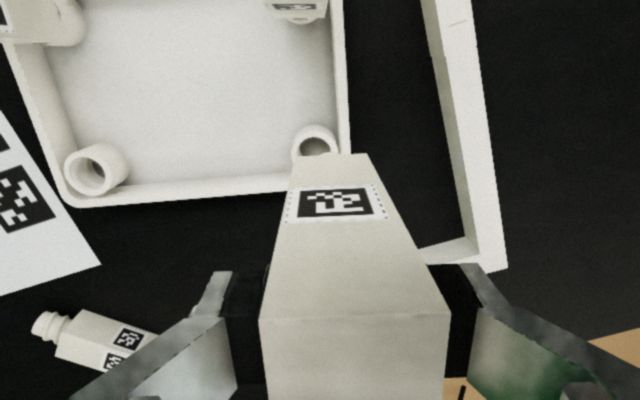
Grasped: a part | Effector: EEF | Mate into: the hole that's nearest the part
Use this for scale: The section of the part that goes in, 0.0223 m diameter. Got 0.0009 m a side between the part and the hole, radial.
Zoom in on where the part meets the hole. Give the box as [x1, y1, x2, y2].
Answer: [220, 70, 400, 250]
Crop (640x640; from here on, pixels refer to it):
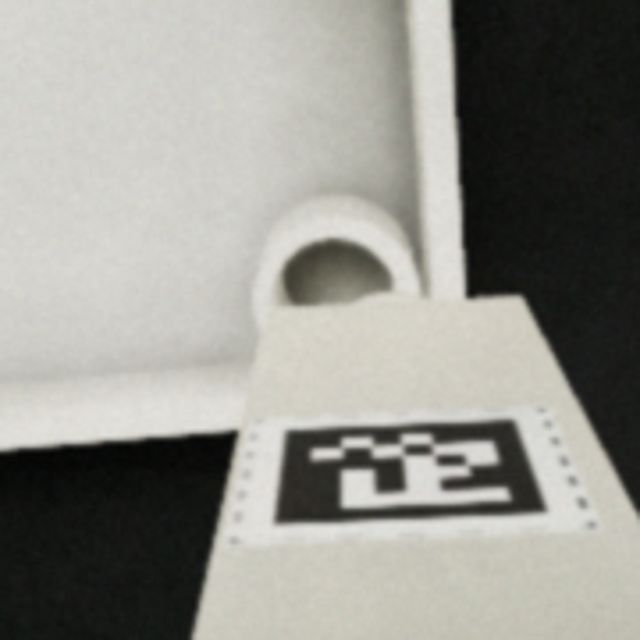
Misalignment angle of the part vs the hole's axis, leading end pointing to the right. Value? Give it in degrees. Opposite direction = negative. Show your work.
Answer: Leading end at [391, 359]
50 mm back along its center line: [407, 501]
If it were straight, that would be at [408, 502]
The difference has a component of 0.7 px to the left
At about 9.69 px/mm, that's 0.7 / 9.69 = 0.1 mm
Its rear end leans asin(0.1 / 50) = 0° that way
=> 0
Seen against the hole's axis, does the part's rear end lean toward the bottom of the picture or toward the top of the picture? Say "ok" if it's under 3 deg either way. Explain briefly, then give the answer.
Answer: Leading end at [391, 359]
50 mm back along its center line: [407, 501]
If it were straight, that would be at [408, 502]
The difference has a component of 1.2 px toward the top of the picture
At about 8.89 px/mm, that's 1.2 / 8.89 = 0.1 mm
Its rear end leans asin(0.1 / 50) = 0° that way
=> ok
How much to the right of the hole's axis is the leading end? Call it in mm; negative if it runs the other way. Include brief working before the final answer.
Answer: Leading end at [391, 359], hole at [334, 300]
Gap along the axis ≈ 69.4 mm
Pushed straight in, it lands at [378, 252]
Its miss has a component of 43.8 px to the right
Scale that way ≈ 5.2 px/mm
Offset = 43.8 / 5.2 = 8.4 mm
=> +8.4
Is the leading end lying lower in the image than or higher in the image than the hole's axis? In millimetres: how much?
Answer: 9.4 mm higher
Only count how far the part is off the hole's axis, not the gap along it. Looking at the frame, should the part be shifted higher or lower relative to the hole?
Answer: Lower
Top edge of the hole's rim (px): [333, 238]
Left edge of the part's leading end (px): [319, 359]
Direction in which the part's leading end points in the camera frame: [-0.01, -0.37, 0.93]
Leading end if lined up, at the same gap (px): [331, 423]
